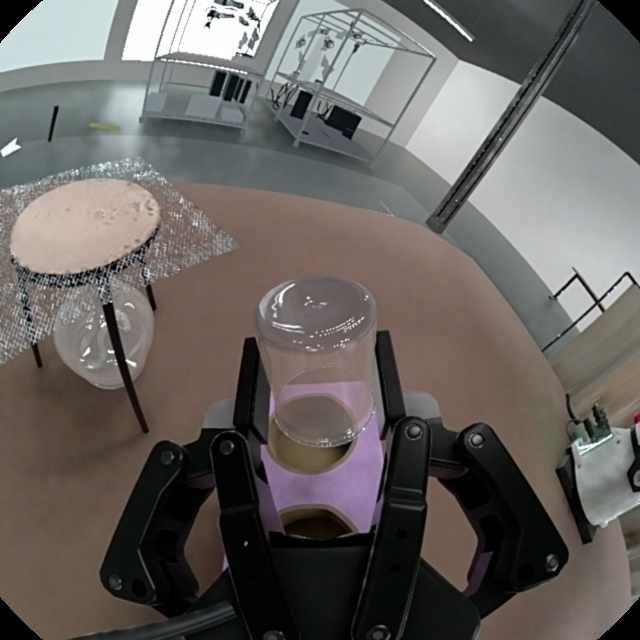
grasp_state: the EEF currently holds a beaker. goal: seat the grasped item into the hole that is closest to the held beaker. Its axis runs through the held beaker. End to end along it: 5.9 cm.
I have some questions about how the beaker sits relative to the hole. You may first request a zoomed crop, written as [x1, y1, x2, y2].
[160, 230, 490, 560]
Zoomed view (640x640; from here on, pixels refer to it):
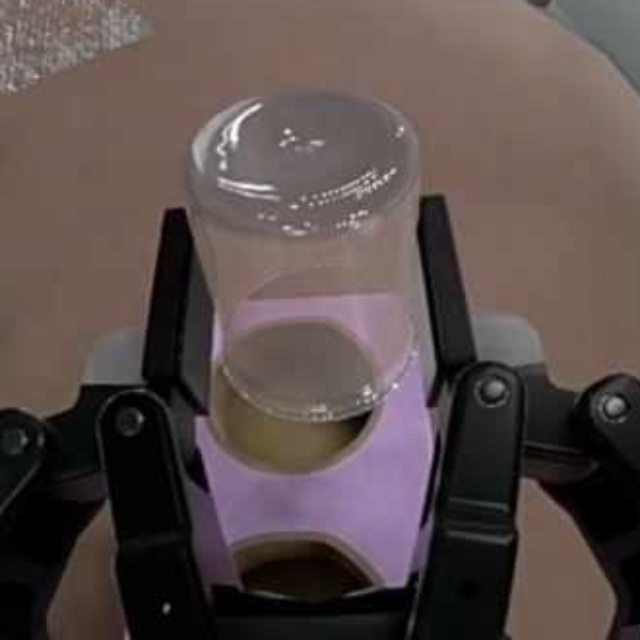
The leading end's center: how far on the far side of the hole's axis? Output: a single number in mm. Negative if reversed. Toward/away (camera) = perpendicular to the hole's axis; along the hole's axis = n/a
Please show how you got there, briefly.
Leading end at (319, 333), hole at (292, 388)
Gap along the axis ≈ 34.1 mm
Pushed straight in, it lands at (329, 397)
Its miss has a component of 15.7 px to the near side
Scale that way ≈ 2.87 px/mm
Offset = 15.7 / 2.87 = 5.5 mm
Final answer: -5.5
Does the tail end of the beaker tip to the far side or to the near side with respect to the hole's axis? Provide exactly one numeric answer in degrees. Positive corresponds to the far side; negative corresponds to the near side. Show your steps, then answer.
If it were straight, the beaker would be seen about 35° from end-on
It's seen about 37° from end-on
Its tail end leans 37 - 35 = 2° to the far side, so its leading end points to the near side
Final answer: 2
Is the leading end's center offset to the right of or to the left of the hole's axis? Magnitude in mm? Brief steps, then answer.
Leading end at (319, 333), hole at (292, 388)
Gap along the axis ≈ 34.1 mm
Pushed straight in, it lands at (329, 397)
Its miss has a component of 33.8 px right
Scale that way ≈ 3.36 px/mm
Offset = 33.8 / 3.36 = 10.1 mm
Final answer: Right, 10.1 mm
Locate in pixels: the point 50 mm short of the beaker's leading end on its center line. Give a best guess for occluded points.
(301, 173)
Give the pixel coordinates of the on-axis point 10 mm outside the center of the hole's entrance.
(288, 371)
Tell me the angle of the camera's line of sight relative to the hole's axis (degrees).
30°
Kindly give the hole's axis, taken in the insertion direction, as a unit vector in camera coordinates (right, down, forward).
[0.09, 0.77, 0.63]
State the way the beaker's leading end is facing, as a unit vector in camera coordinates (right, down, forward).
[0.08, 0.79, 0.60]
